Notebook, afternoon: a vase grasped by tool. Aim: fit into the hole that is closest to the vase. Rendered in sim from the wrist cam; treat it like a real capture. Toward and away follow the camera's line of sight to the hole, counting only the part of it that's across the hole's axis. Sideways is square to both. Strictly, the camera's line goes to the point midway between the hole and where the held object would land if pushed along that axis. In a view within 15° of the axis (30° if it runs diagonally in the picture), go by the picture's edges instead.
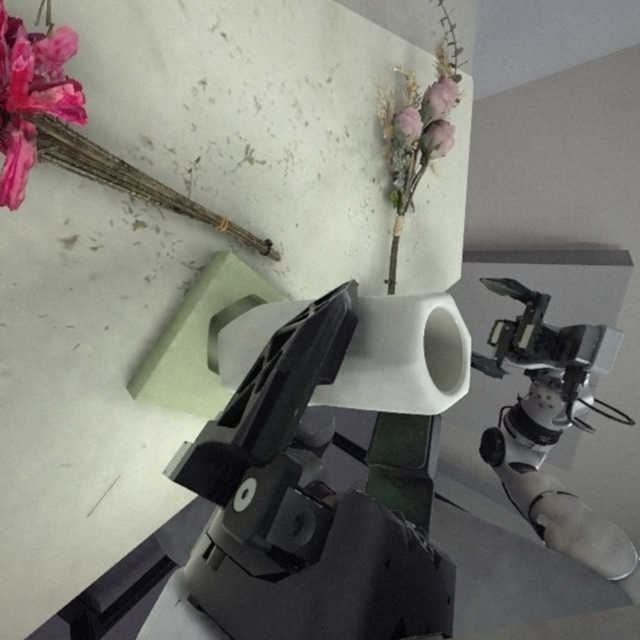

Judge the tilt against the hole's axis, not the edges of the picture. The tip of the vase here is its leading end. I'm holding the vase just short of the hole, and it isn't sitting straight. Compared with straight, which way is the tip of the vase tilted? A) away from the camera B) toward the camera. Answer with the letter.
A
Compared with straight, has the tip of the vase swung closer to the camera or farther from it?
farther
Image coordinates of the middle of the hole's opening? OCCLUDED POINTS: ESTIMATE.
[249, 340]
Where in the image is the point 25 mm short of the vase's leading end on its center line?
[279, 353]
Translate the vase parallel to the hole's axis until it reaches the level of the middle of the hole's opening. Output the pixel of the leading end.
[249, 348]
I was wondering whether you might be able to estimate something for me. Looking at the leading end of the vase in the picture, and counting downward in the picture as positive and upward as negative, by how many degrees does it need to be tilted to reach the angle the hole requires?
-12°
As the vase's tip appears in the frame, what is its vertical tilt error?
Tip tilted down
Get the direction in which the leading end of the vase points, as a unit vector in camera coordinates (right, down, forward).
[-0.62, 0.11, 0.77]
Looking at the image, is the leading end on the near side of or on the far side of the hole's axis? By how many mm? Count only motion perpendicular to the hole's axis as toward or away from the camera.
3 mm to the far side
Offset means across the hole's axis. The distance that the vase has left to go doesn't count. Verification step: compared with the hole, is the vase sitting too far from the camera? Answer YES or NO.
YES
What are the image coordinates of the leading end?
[262, 354]
